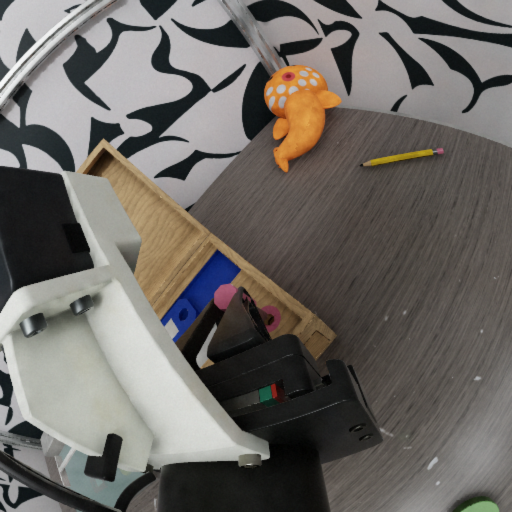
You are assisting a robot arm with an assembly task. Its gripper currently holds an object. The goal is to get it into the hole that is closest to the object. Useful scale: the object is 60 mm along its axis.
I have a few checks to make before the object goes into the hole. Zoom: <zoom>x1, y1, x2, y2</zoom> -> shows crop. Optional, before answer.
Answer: <zoom>230, 270, 330, 370</zoom>
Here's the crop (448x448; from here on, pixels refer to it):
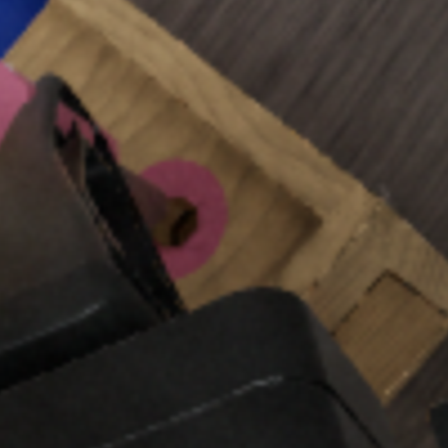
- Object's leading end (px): (154,209)
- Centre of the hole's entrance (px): (168,219)
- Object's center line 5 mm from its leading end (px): (143,203)
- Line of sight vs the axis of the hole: 30°
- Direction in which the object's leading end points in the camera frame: [0.40, 0.40, 0.82]
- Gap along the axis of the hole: 1 mm
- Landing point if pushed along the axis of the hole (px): (157,211)
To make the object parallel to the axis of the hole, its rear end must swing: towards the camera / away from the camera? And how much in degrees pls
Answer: Hard to tell from this view: probably between 18° towards and 11° away. I'd look again from closer, or from another side.
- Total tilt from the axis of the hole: 7°
